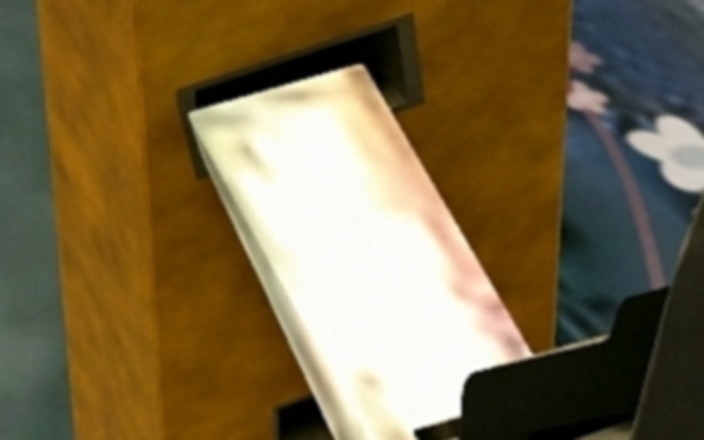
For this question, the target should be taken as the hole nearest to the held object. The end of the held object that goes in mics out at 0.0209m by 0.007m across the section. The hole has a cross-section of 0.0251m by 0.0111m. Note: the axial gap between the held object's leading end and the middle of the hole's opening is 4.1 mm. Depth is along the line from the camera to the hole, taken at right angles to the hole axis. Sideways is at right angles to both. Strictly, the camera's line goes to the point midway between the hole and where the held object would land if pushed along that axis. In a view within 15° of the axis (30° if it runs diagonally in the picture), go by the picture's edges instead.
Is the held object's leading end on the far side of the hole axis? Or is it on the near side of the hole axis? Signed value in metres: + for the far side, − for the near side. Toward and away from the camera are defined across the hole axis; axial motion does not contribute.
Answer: -0.005
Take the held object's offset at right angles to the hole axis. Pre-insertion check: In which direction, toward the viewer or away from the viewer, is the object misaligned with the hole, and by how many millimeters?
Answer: Toward the viewer, 5 mm
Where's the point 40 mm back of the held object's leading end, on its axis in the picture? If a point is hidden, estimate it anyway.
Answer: (426, 387)
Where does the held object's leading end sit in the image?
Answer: (277, 109)
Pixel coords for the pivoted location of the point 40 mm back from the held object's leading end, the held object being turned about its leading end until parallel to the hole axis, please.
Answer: (461, 342)
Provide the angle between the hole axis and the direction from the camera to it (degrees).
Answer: 46°
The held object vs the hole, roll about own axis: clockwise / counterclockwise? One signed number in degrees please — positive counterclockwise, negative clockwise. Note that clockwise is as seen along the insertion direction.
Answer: +1
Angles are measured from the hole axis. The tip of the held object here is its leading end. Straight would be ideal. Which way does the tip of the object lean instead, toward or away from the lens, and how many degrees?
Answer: Toward the lens, 4°
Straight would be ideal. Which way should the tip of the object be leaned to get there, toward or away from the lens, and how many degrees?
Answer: Away from the lens, 4°
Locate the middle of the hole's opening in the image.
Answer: (303, 97)
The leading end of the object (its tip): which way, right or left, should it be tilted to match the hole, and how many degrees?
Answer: Left, 8°
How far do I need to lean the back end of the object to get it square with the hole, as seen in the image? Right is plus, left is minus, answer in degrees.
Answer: 8°
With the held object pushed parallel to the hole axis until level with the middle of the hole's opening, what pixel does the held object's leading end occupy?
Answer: (259, 87)
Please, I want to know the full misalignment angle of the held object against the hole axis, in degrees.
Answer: 9°
